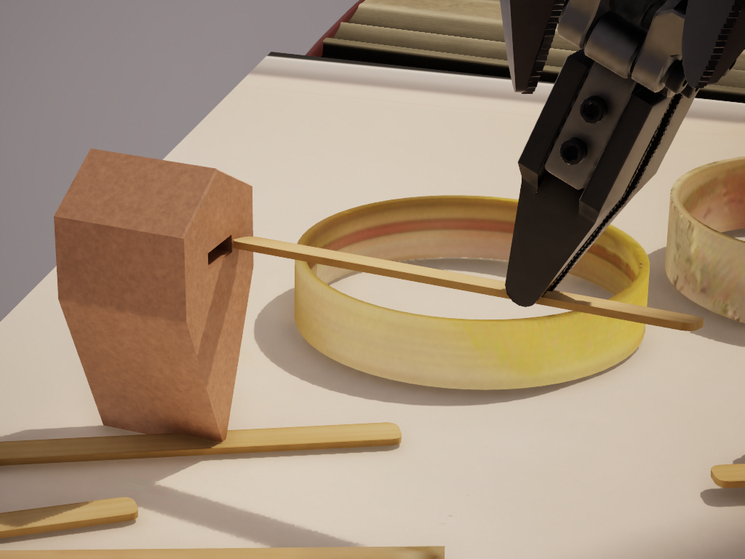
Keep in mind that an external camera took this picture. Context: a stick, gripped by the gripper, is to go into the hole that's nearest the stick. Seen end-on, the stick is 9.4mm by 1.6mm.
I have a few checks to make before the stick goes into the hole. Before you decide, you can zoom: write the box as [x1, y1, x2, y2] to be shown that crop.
[140, 120, 340, 320]
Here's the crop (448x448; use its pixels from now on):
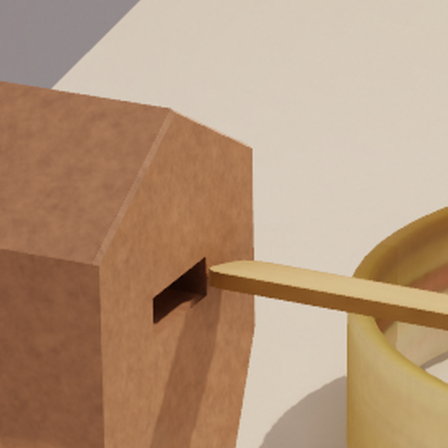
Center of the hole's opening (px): (180,296)
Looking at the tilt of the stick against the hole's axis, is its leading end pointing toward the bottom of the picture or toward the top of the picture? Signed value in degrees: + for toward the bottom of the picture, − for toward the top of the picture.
0
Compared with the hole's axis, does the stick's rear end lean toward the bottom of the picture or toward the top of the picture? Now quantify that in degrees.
0°
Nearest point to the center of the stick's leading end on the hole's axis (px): (187,298)
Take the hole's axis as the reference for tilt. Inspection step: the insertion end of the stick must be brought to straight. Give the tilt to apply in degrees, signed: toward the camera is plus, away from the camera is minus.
6°
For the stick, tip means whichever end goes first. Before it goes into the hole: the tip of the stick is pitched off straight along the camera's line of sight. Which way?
Away from the lens
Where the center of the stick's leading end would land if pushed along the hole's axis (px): (215,270)
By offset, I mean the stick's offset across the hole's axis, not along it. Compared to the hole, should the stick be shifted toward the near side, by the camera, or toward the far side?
Toward the near side, 7.6 mm.
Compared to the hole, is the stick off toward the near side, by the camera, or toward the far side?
Toward the far side, 7.6 mm.
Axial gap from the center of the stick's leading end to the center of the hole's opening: 0.8 mm
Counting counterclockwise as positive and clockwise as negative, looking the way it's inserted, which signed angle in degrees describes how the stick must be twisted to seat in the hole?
13°
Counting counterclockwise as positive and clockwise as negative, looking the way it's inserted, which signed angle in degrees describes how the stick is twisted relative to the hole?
-13°
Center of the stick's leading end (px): (223,271)
